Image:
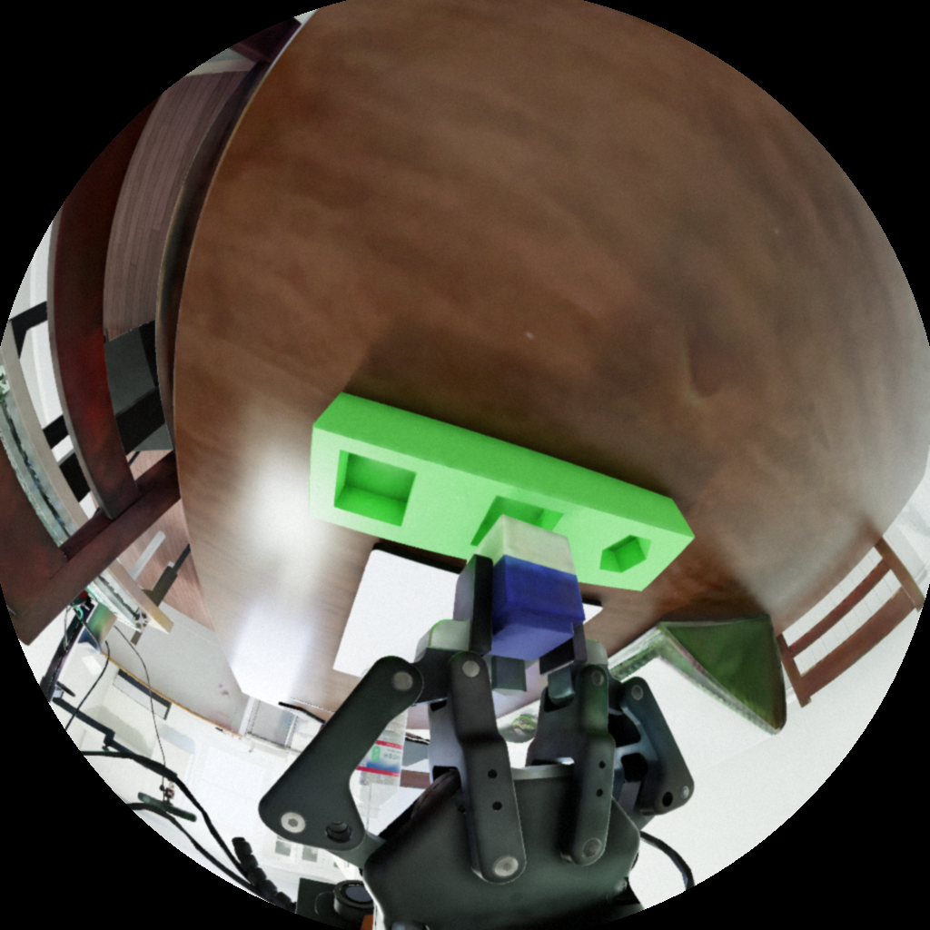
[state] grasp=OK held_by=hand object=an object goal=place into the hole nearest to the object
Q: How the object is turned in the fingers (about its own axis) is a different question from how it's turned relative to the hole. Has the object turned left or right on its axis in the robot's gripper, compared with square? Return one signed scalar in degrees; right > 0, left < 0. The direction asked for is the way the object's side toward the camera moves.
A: 3
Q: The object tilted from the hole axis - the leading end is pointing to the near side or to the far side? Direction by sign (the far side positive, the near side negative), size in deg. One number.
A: -1
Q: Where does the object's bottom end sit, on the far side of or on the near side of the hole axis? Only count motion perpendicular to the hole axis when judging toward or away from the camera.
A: Near side
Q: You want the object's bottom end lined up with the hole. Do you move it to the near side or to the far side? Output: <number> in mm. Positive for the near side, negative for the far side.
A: -8.5
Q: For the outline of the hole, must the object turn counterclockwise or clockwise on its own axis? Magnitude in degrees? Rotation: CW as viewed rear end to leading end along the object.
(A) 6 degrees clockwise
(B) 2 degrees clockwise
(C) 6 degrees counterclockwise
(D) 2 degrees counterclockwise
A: C
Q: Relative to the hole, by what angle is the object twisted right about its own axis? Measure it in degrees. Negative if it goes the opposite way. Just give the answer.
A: 6
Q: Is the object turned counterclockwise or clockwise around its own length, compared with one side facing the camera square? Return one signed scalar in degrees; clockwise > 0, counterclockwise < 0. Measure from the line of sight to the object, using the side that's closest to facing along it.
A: 34
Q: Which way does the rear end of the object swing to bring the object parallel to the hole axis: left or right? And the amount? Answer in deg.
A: 1 degree right
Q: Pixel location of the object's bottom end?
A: (516, 549)
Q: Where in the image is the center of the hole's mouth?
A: (515, 530)
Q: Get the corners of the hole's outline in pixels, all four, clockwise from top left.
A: (496, 494), (564, 513), (531, 558), (469, 544)
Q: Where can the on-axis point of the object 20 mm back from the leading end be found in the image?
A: (519, 588)
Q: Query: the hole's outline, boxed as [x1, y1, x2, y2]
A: [469, 494, 564, 558]
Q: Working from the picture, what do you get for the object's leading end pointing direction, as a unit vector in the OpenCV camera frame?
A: [0.04, -0.58, 0.81]
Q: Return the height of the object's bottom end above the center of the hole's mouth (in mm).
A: 19.2
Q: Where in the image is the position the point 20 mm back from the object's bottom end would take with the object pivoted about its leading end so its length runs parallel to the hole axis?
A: (520, 587)
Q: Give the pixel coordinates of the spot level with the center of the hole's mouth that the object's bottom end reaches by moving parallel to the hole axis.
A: (512, 517)
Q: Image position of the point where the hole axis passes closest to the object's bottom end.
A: (519, 561)
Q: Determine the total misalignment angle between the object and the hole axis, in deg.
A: 1
